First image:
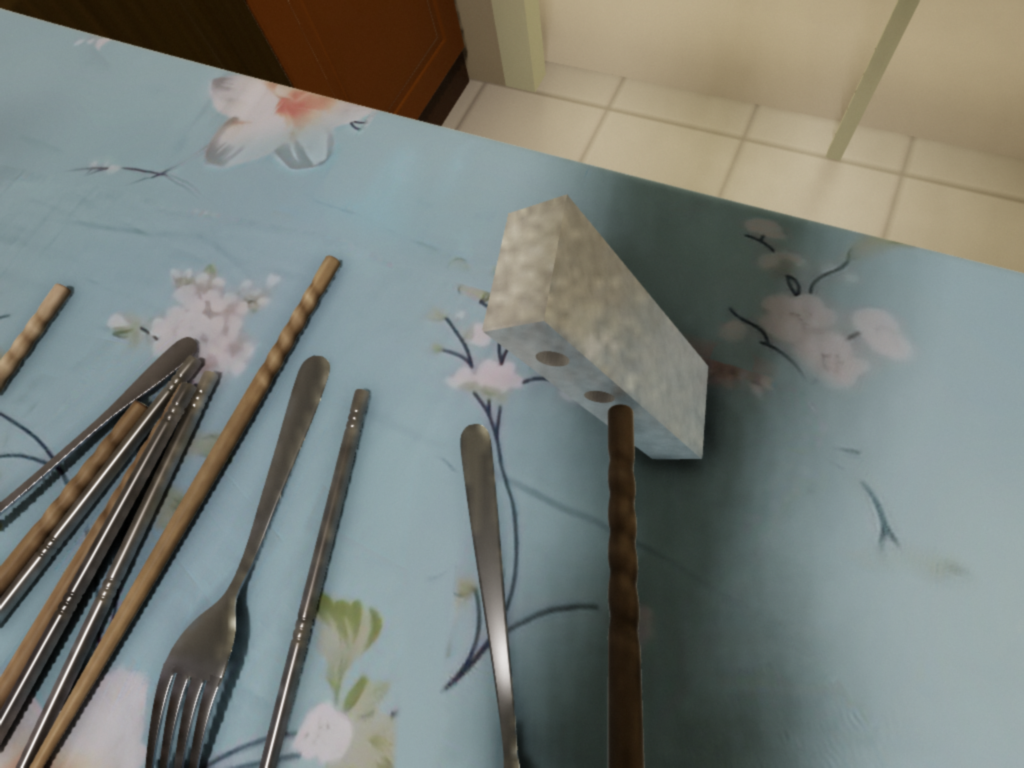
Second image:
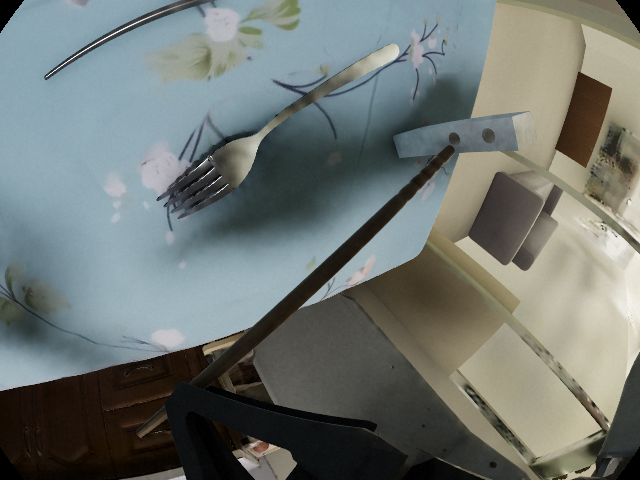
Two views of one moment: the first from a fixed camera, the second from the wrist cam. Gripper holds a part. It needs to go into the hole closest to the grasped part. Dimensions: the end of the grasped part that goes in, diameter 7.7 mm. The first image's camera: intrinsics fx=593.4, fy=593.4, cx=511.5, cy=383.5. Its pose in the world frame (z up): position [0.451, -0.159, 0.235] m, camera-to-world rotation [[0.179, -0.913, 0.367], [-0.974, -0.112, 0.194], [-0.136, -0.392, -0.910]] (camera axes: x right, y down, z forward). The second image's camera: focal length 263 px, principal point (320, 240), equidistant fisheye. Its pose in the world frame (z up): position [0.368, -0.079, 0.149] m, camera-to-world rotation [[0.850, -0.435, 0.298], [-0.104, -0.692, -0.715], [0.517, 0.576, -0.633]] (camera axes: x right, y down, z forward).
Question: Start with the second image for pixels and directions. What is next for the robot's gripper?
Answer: Tilt the part's back end 13 degrees up in the image and 5 degrees away from the camera, pivoting on its leading end. Move the part 6 mm up in the image and 4 mm towards the camera. Then guide it straight in.
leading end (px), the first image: (620, 409)
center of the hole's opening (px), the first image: (599, 396)
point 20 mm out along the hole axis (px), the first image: (591, 458)
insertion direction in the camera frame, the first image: [0.18, -0.91, 0.37]
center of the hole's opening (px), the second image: (454, 139)
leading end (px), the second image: (450, 149)
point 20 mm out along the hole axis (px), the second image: (437, 145)
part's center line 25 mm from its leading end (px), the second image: (434, 165)
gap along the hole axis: 4 mm
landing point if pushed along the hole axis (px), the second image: (453, 148)
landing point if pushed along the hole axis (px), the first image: (621, 398)
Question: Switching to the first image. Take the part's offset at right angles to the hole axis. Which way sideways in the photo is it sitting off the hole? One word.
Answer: right
